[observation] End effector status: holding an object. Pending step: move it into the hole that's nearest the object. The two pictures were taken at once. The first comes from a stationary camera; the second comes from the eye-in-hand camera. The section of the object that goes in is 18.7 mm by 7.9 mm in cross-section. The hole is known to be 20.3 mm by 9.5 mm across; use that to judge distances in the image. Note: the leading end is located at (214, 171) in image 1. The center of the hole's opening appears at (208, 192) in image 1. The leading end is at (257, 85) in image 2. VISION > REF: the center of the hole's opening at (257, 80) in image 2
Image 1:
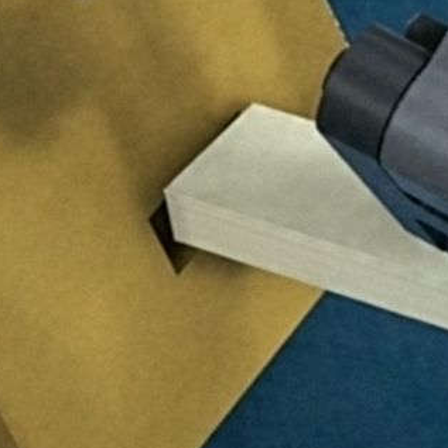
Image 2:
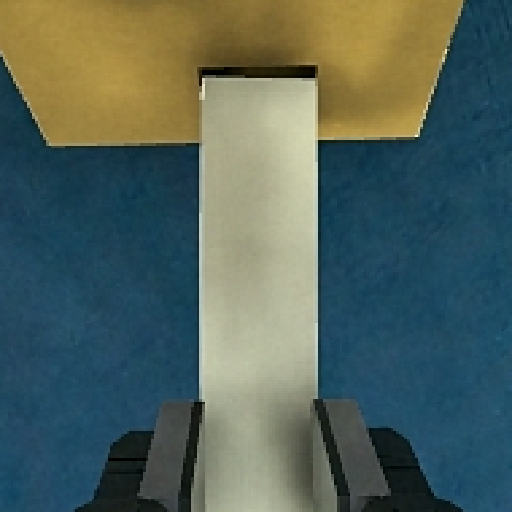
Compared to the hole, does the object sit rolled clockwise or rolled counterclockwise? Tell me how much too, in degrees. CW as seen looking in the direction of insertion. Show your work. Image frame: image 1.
Across its leading end, its midline runs from (169, 214) to (258, 128)
Matched to the hole, that would run from (171, 221) to (256, 121)
So it's rolled about 7° clockwise
=> Clockwise, 7°
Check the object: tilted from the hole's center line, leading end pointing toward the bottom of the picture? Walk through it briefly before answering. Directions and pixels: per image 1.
Leading end at (214, 171)
20 mm back along its center line: (347, 213)
If it were straight, that would be at (339, 187)
The difference has a component of 23.7 px toward the bottom of the picture
At about 8.33 px/mm, that's 23.7 / 8.33 = 2.8 mm
Its tail end leans asin(2.8 / 20) = 8° that way, so its leading end points toward the top of the picture
=> No
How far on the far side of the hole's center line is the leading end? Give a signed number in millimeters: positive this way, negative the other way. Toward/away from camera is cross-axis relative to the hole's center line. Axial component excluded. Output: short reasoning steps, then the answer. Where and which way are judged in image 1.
Image 1: leading end at (214, 171), hole at (208, 192)
Image 2: leading end at (257, 85), hole at (257, 80)
Let g be the gap along the axis, d the offset away from image 1's camera, and s the offset downward in image 1
s ≈ -2.8 mm
In image 1 it looks 0.4 mm out along the axis: 0.75 g + 0.66 d = 0.4
In image 2 it looks 0.0 mm across the axis (right is positive): 0.69 d - 0.72 s = 0.0
Solving: g = 3.1 mm, d = -2.9 mm
=> -2.9
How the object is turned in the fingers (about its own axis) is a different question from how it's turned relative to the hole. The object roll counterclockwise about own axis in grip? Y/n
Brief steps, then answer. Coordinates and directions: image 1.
Across its leading end, its midline runs from (169, 214) to (258, 128)
Square in the fingers, that would run from (170, 220) to (257, 122)
So it's rolled about 5° clockwise
=> No
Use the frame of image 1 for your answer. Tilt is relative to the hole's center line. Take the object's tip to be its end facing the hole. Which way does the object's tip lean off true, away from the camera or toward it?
Toward
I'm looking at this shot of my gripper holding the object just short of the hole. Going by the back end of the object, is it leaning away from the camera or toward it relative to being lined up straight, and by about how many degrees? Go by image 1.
Away from the camera, 8°
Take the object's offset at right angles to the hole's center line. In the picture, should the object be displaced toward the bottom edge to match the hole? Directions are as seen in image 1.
Yes
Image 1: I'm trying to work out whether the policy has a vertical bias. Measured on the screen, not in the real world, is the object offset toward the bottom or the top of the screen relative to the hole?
Top
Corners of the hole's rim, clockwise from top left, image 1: (238, 110), (267, 167), (177, 276), (147, 219)
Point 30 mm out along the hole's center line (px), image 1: (395, 218)
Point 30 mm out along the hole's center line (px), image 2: (259, 244)
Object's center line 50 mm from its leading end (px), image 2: (257, 383)
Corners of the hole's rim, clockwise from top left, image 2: (196, 68), (317, 65), (315, 91), (200, 94)
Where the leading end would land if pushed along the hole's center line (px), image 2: (257, 69)
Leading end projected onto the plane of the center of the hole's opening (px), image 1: (195, 168)
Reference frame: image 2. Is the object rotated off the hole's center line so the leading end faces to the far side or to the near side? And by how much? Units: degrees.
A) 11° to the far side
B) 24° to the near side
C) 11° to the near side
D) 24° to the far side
C
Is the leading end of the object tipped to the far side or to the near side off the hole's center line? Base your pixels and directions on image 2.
Near side
